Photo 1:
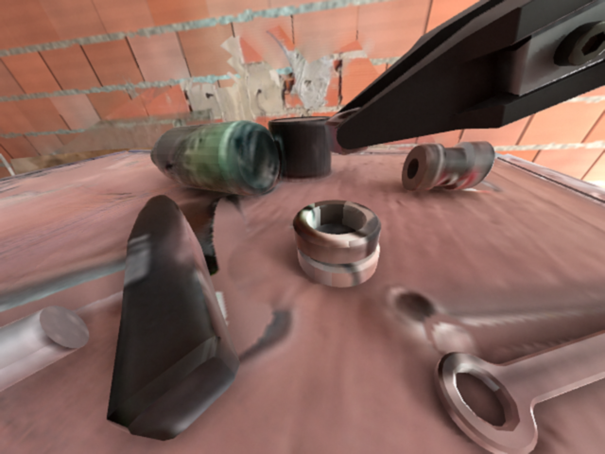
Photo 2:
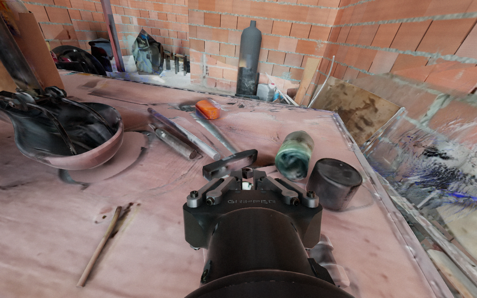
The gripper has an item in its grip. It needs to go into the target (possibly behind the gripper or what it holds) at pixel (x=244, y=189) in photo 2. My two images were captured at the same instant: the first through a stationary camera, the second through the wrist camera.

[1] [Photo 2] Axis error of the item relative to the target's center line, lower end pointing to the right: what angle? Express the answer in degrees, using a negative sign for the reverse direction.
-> 9
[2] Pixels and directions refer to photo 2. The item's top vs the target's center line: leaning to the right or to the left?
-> left
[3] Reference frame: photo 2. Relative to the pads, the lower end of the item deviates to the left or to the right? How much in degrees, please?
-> Can't tell exactly from this view: somewhere between 22 degrees left and 8 degrees right. A closer look or another angle would help.
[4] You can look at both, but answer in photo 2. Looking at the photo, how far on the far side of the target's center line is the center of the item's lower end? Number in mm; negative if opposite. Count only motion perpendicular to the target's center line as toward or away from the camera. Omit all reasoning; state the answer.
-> -4.6
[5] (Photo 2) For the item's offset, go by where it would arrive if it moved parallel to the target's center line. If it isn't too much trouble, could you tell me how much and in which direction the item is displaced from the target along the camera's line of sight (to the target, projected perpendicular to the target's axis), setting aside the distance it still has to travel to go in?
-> 4.6 mm toward the camera
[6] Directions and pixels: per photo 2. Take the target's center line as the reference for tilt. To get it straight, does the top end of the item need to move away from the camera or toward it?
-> Toward
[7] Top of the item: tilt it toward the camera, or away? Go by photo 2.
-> Toward
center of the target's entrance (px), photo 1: (335, 217)
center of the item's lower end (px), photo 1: (352, 146)
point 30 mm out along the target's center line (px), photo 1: (338, 143)
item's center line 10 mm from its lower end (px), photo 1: (348, 114)
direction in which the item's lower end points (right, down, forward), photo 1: [0.28, 0.74, 0.62]
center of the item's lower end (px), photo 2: (246, 176)
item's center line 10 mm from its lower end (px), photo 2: (246, 169)
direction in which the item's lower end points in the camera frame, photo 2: [0.01, 0.93, 0.36]
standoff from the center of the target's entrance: 28.9 mm
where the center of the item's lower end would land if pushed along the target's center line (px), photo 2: (244, 192)
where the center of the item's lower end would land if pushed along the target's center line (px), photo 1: (346, 217)
